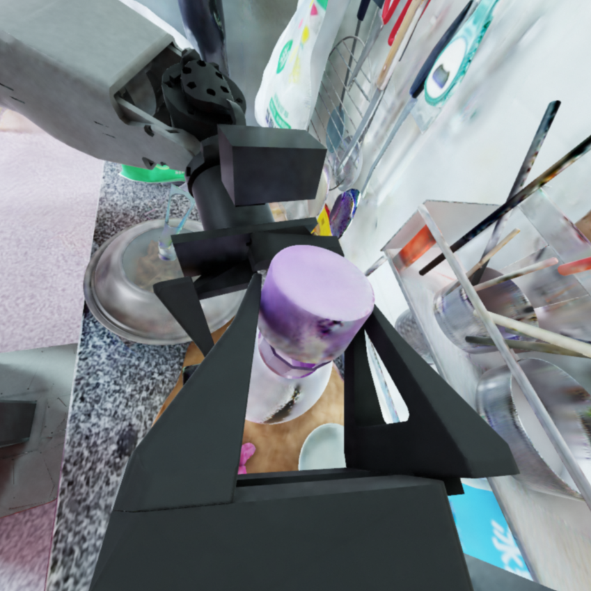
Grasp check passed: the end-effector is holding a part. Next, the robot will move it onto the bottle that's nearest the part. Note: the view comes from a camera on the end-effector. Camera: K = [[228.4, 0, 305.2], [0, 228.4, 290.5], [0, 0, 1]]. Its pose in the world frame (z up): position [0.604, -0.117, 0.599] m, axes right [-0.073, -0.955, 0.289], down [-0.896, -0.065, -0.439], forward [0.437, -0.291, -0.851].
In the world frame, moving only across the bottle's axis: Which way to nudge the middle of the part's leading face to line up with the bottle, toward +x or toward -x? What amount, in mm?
-x, 2.4 mm

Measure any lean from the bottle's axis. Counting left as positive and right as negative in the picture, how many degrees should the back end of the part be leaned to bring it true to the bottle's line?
3°

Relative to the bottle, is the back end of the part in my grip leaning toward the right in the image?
Yes

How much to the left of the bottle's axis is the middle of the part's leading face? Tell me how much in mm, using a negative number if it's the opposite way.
3.7

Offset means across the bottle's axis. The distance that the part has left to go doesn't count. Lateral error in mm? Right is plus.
-3.7 mm

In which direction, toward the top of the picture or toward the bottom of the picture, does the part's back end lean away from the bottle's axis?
up

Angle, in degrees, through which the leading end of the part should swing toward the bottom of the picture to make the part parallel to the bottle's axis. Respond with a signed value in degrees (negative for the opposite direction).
-19

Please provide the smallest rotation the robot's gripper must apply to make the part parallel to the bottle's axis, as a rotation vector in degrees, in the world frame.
[-4, -18, 0]

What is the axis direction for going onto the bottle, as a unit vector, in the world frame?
[0.00, 0.00, -1.00]

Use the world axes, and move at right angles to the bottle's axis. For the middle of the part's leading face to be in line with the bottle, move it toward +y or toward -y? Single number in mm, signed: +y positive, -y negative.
-3.6

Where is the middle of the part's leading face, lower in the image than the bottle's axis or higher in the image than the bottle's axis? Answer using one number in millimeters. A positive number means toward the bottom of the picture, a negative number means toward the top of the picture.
-2.1

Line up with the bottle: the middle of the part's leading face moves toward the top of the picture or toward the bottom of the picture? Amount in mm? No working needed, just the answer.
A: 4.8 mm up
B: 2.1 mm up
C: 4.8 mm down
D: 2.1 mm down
D
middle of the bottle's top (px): (305, 329)
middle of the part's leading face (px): (304, 318)
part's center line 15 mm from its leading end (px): (315, 297)
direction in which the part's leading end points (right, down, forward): [-0.32, 0.69, 0.65]
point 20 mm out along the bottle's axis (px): (317, 316)
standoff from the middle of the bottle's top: 11.4 mm
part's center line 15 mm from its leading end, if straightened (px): (314, 306)
